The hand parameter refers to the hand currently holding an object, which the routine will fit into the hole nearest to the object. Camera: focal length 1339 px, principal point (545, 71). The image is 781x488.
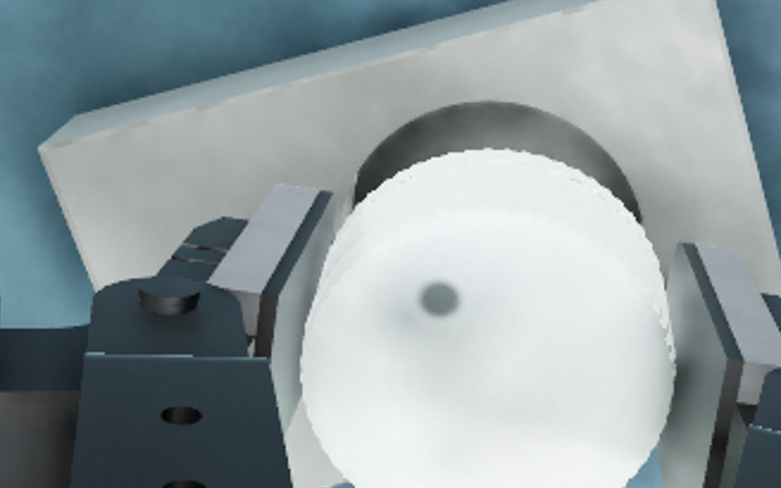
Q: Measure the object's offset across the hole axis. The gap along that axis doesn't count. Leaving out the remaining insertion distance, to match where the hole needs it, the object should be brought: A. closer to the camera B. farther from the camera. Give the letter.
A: B
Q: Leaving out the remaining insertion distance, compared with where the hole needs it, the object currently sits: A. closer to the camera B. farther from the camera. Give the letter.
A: A
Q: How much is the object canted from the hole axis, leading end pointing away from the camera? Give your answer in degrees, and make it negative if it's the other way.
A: -1
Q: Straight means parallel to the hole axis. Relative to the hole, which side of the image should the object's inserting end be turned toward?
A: Right
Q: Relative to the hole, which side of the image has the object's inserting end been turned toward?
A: Left
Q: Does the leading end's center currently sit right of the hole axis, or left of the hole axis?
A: Right
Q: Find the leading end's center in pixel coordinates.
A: (492, 305)
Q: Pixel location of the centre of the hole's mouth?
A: (491, 246)
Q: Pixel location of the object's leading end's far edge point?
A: (467, 451)
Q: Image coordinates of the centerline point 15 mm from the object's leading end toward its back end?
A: (488, 372)
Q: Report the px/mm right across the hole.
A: 7.3
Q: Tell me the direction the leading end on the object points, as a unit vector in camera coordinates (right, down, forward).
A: [-0.01, -0.32, 0.95]
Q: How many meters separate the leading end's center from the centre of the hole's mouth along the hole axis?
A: 0.0233 m
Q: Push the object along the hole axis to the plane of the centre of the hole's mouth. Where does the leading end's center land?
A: (504, 228)
